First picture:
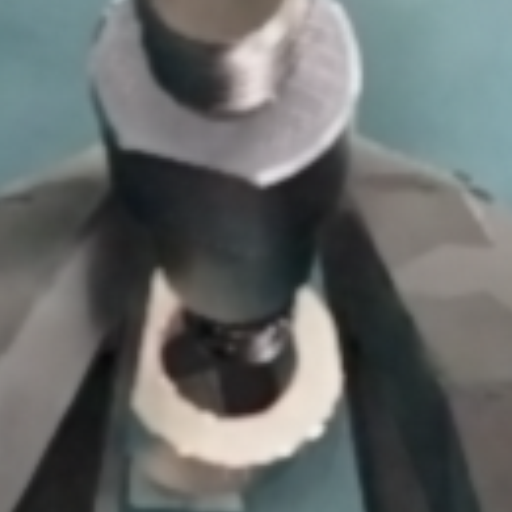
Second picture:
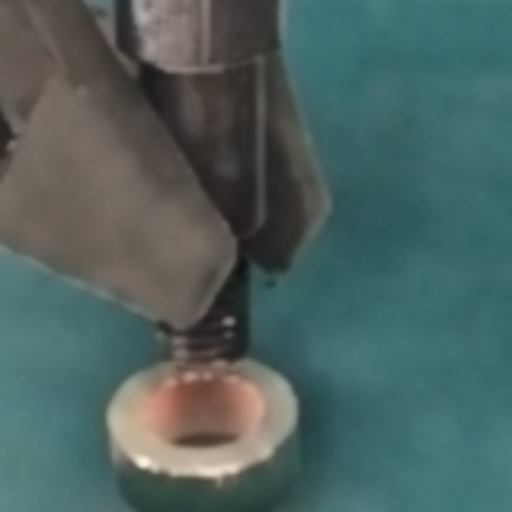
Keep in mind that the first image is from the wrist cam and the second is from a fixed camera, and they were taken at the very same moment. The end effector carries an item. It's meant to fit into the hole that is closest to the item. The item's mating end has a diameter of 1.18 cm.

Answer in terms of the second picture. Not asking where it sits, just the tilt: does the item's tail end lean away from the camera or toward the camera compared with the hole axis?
away
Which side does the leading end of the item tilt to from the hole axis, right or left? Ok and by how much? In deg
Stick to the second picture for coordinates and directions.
3 degrees left
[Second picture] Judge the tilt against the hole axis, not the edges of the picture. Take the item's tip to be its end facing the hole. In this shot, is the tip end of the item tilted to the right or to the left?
It's tilted to the left.
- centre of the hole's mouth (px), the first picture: (229, 353)
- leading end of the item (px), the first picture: (242, 317)
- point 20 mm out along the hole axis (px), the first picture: (269, 267)
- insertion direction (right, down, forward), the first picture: [-0.26, 0.50, 0.83]
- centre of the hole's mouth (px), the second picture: (202, 410)
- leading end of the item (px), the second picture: (201, 359)
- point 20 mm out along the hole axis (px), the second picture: (193, 285)
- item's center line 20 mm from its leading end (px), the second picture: (199, 209)
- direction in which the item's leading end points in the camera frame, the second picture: [0.02, 0.87, 0.48]
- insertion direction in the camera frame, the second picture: [0.07, 0.73, 0.68]
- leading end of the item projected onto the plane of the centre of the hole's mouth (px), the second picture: (205, 410)
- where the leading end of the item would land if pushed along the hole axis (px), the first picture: (226, 351)
